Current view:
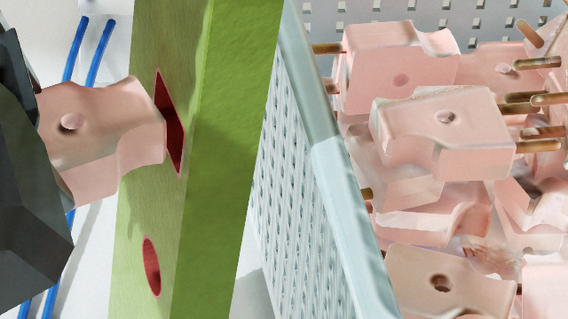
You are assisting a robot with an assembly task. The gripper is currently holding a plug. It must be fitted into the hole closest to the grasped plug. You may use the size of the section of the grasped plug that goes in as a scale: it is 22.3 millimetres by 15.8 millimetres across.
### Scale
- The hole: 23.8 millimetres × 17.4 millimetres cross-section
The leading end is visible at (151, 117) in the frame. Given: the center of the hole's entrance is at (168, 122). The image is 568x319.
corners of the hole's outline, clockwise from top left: (157, 68), (184, 131), (178, 176), (152, 113)
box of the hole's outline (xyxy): [152, 68, 184, 176]
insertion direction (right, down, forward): [0.93, -0.17, 0.32]
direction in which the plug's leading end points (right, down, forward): [0.88, -0.25, 0.39]
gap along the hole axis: 3.7 mm
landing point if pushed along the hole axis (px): (165, 115)
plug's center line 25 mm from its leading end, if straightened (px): (59, 132)
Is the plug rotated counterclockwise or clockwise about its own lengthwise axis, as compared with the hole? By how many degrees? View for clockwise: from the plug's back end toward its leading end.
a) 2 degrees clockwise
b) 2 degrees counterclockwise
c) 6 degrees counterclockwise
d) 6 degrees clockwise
c
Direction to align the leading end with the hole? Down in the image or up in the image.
down
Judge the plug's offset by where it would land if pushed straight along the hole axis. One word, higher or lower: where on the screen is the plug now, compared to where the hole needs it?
higher
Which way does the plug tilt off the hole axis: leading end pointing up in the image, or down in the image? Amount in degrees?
up, 5 degrees
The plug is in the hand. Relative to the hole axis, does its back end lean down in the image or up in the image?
down
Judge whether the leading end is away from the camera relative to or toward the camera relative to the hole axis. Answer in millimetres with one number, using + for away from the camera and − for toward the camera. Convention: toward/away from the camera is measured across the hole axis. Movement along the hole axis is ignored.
1.7
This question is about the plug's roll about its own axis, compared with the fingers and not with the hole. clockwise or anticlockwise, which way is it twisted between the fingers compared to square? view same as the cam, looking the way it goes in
anticlockwise
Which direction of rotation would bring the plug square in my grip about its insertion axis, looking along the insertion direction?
Clockwise
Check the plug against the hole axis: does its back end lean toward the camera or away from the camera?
toward
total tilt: 7 degrees
